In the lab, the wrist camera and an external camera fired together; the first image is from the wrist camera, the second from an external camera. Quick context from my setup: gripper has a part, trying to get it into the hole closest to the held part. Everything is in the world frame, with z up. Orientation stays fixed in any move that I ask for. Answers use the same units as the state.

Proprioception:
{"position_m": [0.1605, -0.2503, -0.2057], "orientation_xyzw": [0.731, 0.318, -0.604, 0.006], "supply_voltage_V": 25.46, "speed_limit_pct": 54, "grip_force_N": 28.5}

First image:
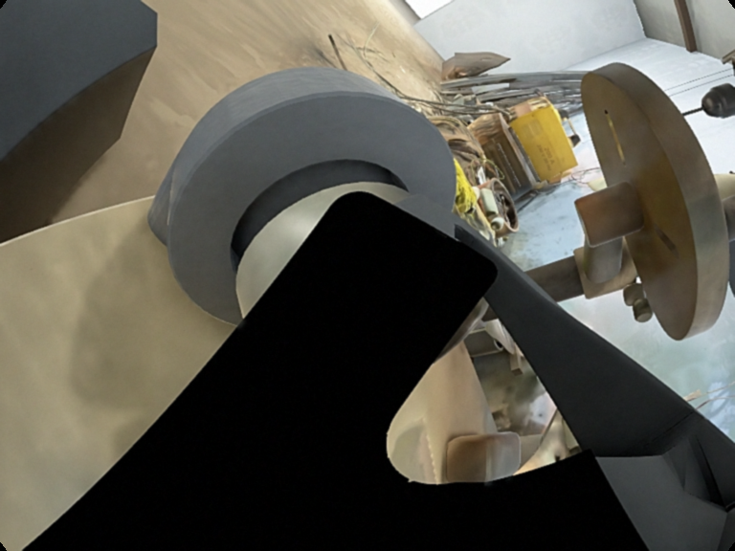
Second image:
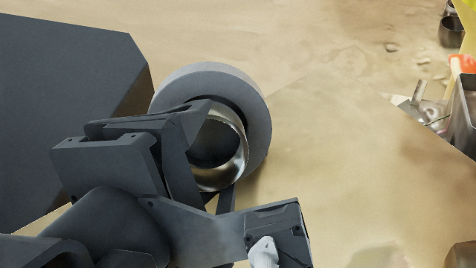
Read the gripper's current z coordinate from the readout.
-0.2057 m

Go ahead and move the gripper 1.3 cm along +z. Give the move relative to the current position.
[0.0000, 0.0000, 0.0130]
